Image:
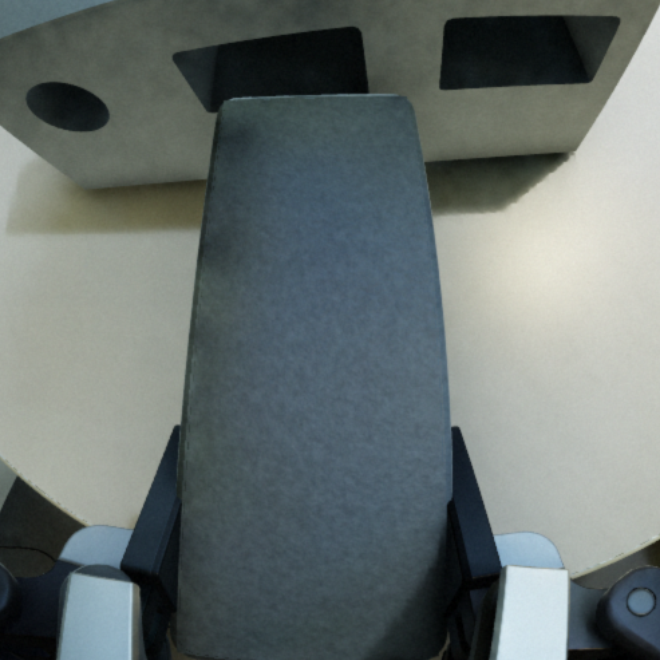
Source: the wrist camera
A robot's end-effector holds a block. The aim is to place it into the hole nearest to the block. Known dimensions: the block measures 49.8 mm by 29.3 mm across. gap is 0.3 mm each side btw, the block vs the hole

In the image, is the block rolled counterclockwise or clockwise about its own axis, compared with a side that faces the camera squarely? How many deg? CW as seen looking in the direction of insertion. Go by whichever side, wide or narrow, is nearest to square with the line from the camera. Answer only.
0.1° counterclockwise

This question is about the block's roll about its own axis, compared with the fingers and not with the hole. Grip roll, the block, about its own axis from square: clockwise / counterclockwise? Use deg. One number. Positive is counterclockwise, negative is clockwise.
-0.2

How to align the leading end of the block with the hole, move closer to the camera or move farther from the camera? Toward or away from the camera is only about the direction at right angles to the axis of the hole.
closer

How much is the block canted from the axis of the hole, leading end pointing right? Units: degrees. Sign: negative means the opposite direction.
0.3

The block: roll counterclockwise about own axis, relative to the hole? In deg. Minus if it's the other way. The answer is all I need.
-8.7

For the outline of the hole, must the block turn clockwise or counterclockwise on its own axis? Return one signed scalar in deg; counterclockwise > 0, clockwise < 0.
8.7

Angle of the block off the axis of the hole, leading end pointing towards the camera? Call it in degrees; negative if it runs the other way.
-7.3

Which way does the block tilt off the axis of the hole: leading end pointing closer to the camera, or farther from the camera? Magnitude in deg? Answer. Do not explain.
7.3° farther
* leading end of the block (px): (317, 127)
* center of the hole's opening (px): (274, 74)
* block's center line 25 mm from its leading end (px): (318, 206)
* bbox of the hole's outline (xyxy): [168, 25, 369, 113]
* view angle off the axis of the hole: 51.3°
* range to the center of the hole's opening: 12.7 cm

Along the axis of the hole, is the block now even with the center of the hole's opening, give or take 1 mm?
no
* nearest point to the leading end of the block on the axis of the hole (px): (272, 111)
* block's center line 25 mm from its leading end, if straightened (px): (318, 212)
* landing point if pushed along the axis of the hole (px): (316, 91)
